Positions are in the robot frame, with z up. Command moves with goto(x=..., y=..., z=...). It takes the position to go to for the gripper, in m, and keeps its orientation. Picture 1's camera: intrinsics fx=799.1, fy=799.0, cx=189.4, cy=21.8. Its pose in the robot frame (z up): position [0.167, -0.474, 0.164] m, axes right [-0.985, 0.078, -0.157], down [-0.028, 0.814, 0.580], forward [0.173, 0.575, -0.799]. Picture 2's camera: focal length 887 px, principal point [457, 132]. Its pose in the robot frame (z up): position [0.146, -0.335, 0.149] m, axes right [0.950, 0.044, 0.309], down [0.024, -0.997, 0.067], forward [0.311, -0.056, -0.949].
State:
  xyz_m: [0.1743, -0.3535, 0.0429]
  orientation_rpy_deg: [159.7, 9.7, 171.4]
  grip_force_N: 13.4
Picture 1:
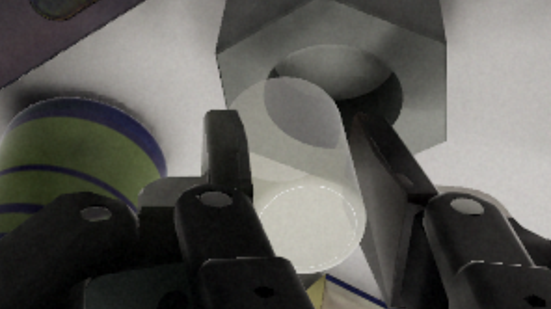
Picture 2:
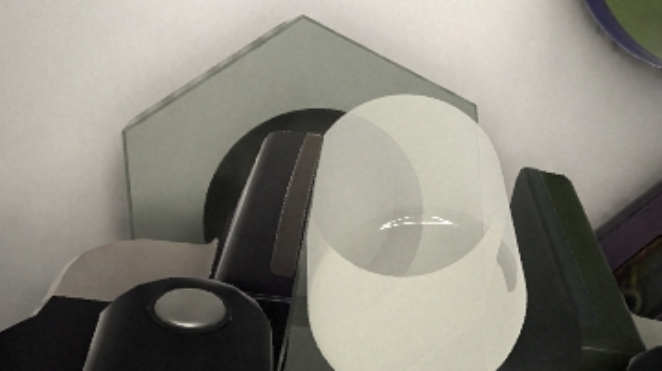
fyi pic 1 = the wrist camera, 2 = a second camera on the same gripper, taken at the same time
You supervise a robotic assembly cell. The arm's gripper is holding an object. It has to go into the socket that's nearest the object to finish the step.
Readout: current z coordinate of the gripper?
0.0429 m
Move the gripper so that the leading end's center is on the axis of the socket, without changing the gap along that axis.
goto(x=0.1634, y=-0.3585, z=0.0429)
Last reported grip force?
13.4 N
